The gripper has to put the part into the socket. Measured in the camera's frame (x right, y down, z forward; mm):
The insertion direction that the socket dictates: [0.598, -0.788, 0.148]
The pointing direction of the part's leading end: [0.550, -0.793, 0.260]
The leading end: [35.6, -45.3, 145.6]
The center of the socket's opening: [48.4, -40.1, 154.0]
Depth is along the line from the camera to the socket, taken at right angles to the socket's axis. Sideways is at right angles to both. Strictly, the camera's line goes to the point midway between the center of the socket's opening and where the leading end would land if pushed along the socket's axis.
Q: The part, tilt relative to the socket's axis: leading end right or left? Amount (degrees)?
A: Left, 3°
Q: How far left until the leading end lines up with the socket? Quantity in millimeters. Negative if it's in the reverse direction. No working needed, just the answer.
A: -12.9
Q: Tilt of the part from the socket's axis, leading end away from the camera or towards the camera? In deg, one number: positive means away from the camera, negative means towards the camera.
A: 6
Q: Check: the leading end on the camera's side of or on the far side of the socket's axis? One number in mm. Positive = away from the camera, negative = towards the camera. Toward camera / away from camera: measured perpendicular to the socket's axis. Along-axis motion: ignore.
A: -8.5
